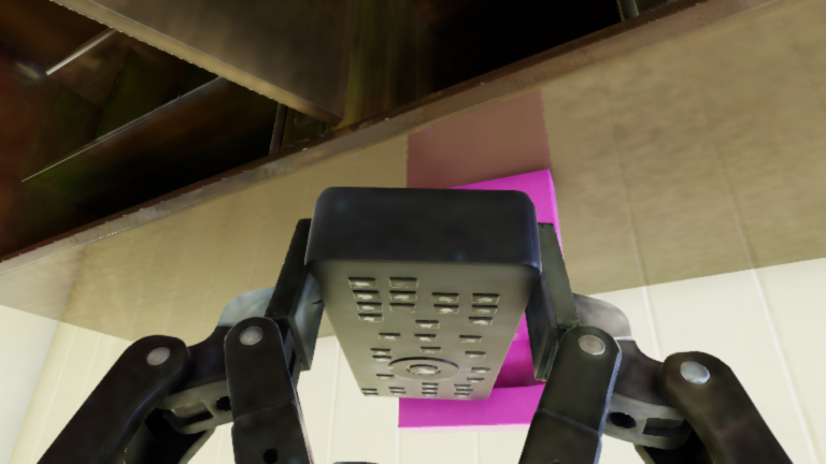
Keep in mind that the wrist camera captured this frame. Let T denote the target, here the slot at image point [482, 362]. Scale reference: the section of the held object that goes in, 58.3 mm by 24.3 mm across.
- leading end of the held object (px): [425, 375]
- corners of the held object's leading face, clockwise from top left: [370, 350], [482, 354], [483, 401], [366, 396]
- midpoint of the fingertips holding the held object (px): [425, 235]
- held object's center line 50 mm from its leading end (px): [424, 339]
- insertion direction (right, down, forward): [0.37, 0.44, 0.82]
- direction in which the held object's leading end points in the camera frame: [0.02, 0.52, 0.85]
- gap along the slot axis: 10 mm
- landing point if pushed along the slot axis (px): [432, 379]
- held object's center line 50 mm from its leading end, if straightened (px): [380, 347]
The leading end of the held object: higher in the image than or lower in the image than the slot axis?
lower
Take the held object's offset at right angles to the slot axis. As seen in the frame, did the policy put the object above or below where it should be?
Below
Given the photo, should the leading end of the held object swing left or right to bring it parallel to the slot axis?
right
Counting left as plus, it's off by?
25 mm
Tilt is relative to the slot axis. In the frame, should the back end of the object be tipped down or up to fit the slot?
down
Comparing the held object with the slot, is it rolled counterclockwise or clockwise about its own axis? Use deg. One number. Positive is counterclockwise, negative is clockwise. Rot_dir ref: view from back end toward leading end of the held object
-1
